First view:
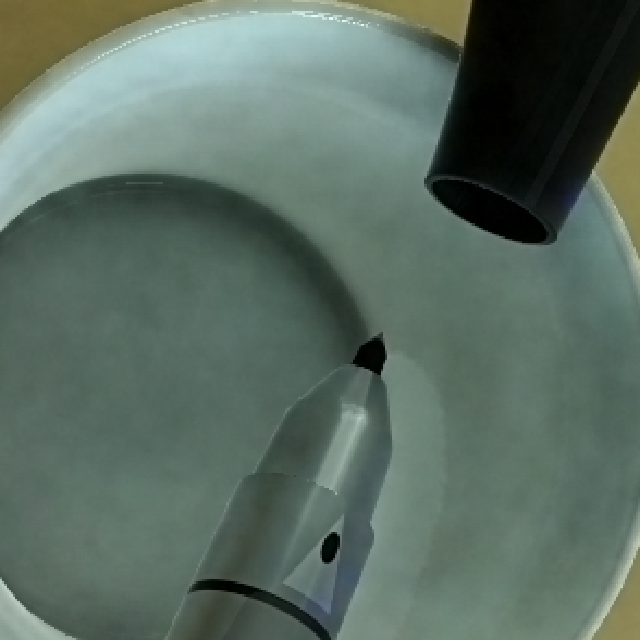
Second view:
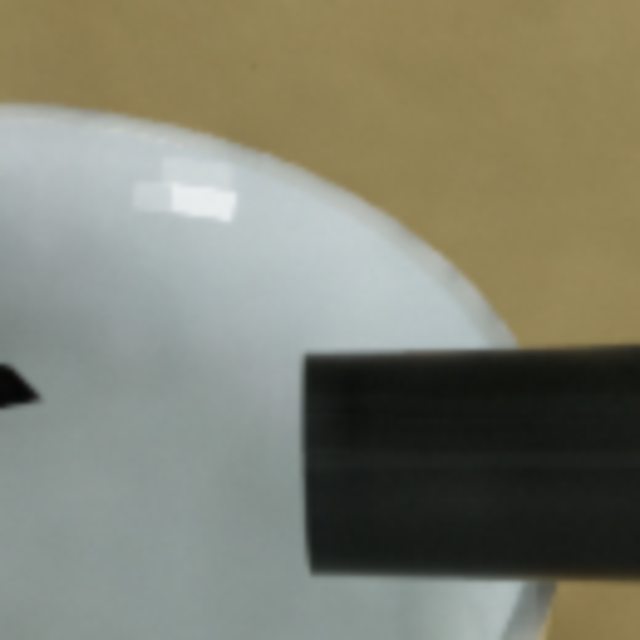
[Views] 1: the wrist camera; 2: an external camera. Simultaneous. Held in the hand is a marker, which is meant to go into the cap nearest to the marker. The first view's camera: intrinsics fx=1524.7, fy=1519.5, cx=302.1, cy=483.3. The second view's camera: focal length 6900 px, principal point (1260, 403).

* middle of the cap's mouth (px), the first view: (489, 210)

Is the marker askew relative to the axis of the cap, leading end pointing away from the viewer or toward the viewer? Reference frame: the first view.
away

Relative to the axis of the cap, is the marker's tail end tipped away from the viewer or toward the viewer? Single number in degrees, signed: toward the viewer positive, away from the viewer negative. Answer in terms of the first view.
22
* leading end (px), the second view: (44, 400)

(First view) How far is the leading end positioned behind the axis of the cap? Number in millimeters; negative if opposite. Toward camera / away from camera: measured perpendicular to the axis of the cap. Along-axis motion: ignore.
-3.3

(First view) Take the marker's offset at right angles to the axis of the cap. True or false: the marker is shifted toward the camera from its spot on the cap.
True
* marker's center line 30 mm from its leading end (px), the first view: (283, 565)

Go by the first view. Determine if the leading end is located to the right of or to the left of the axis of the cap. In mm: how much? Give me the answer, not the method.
left, 4.6 mm

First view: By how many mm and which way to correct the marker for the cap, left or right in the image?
4.6 mm right
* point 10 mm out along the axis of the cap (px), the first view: (450, 289)
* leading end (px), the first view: (382, 331)
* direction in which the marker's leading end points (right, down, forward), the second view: [0.91, 0.30, 0.30]
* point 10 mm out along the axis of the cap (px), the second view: (163, 467)
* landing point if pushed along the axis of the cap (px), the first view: (456, 183)
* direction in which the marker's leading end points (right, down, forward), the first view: [0.35, -0.82, 0.46]
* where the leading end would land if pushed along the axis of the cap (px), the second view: (306, 395)
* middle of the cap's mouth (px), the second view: (306, 464)

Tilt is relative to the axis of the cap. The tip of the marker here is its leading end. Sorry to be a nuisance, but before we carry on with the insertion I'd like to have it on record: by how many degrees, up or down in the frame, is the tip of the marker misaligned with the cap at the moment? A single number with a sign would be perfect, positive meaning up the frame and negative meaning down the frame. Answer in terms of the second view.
-18°

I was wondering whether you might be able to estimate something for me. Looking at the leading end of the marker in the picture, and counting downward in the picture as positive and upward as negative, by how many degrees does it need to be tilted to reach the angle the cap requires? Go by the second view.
-18°
